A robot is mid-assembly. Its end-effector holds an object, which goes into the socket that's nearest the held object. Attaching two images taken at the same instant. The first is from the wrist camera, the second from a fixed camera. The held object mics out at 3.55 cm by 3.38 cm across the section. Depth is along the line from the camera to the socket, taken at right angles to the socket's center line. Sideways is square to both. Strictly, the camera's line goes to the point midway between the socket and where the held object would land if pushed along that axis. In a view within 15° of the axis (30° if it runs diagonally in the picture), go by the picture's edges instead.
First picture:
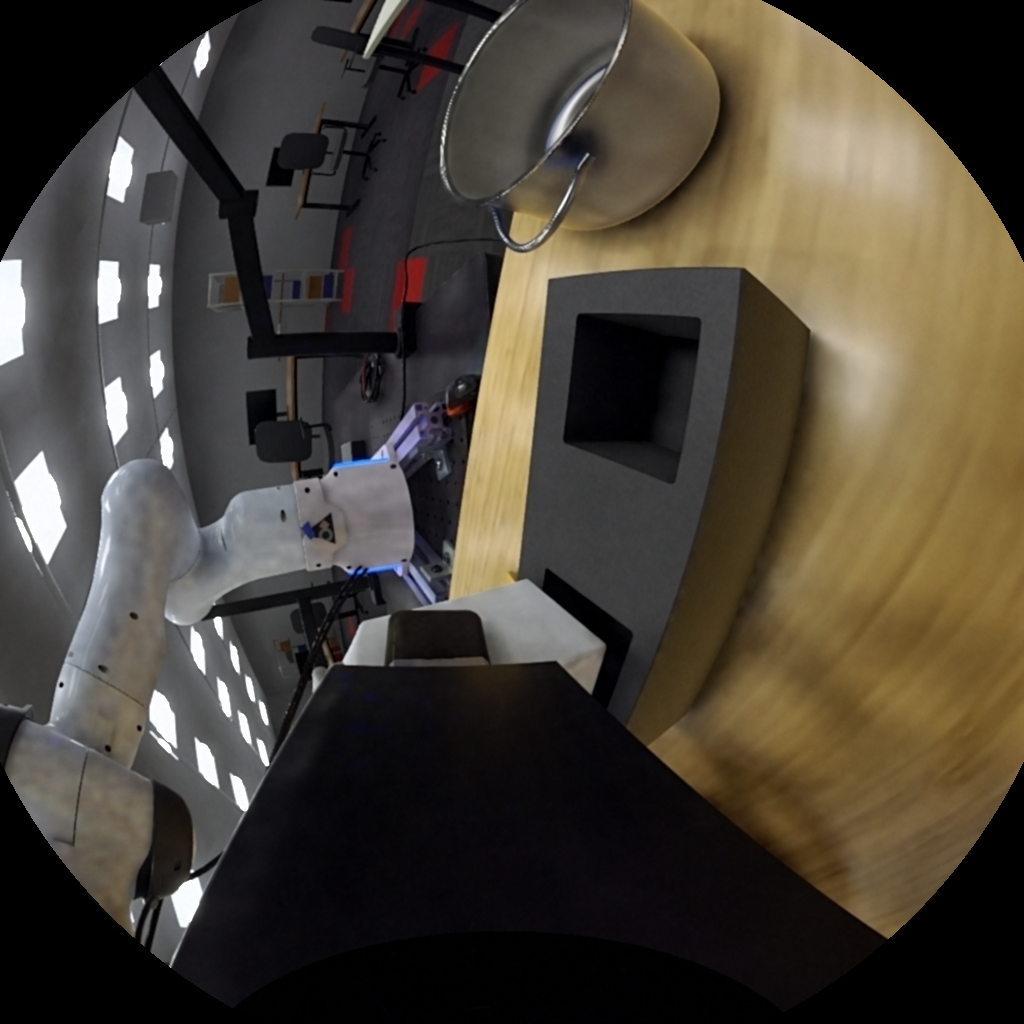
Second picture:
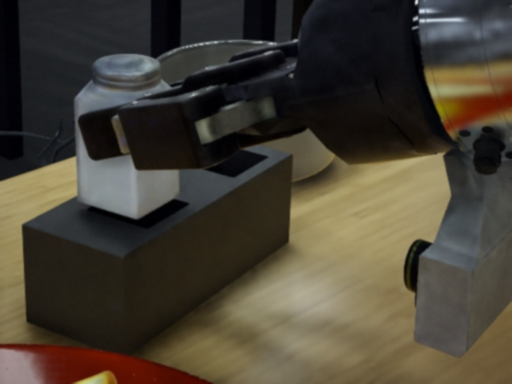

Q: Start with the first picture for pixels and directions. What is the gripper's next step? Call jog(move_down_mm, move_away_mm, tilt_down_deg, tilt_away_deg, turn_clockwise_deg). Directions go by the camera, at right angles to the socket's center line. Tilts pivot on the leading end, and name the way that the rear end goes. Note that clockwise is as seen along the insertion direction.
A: jog(0.2, -4.6, 0, 0, 0)
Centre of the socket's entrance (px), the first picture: (574, 644)
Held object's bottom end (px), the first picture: (555, 652)
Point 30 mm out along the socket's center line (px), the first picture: (487, 680)
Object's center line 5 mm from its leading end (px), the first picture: (541, 658)
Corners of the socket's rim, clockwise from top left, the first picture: (545, 566), (634, 632), (603, 719), (532, 650)
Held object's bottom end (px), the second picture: (128, 198)
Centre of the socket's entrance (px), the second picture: (138, 206)
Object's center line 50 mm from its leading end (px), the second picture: (127, 98)
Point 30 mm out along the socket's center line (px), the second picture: (138, 147)
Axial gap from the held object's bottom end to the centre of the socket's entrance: 0.0046 m
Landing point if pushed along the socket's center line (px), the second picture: (128, 207)
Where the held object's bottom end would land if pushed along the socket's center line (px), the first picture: (566, 647)
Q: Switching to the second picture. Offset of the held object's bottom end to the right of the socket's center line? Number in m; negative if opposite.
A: -0.0045
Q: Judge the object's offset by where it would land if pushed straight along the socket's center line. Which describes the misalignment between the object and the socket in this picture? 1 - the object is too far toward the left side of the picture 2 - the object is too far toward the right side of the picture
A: 1
